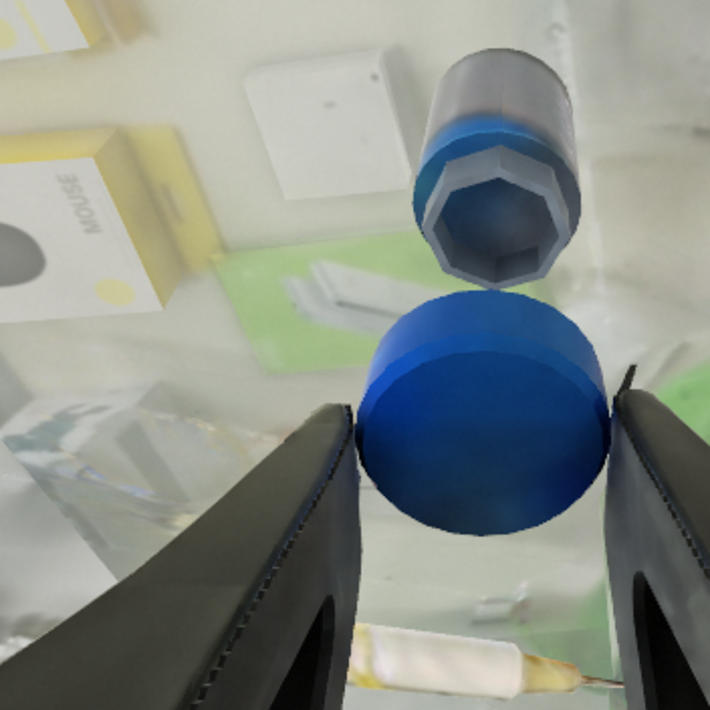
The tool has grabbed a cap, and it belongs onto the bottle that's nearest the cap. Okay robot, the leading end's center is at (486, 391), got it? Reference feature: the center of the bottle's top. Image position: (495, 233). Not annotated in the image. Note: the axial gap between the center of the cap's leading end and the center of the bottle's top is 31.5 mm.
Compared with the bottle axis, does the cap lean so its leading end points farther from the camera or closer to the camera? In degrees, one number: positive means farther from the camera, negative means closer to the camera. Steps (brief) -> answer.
Leading end at (486, 391)
10 mm back along its center line: (484, 451)
If it were straight, that would be at (482, 462)
The difference has a component of 9.8 px closer to the camera
At about 6.56 px/mm, that's 9.8 / 6.56 = 1.5 mm
Its back end leans asin(1.5 / 10) = 9° that way, so its leading end points farther from the camera
Answer: 9

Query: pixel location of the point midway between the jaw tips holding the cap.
(486, 439)

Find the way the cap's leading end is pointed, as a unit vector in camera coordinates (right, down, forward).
[-0.06, -0.51, 0.86]

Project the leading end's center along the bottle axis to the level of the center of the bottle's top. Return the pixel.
(494, 231)
